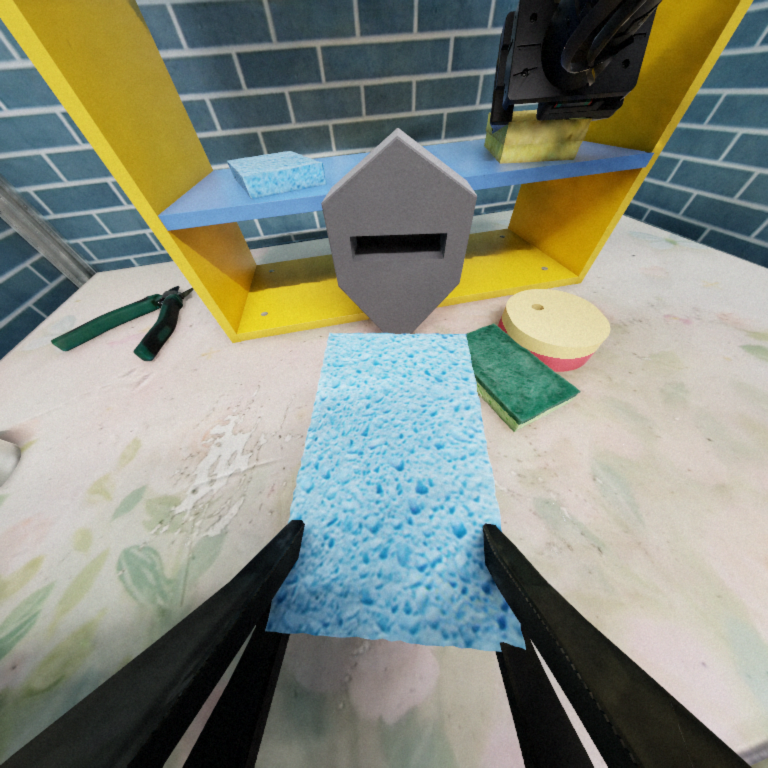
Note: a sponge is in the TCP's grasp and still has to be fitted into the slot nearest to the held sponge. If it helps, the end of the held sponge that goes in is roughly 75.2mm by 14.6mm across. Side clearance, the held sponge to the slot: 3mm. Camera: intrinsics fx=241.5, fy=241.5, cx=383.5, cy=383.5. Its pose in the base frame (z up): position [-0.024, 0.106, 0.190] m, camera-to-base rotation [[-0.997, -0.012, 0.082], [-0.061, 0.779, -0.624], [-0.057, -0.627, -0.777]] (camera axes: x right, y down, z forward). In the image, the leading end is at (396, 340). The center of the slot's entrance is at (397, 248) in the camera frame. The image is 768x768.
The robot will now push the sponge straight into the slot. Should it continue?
Not yet. Tilt the sponge's tail end 6.8° closer to the camera, pivoting on its leading end. Shift the sponge 3 mm closer to the camera. Then slide it straight in.
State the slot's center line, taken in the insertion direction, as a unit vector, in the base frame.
[0.02, -1.00, 0.00]
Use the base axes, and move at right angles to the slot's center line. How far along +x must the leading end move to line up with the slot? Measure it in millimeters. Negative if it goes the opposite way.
0
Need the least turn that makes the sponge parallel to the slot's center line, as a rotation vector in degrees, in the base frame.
[7, 0, 0]
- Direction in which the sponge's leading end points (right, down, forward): [0.04, -0.85, 0.53]
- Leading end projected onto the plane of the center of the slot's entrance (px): (397, 251)
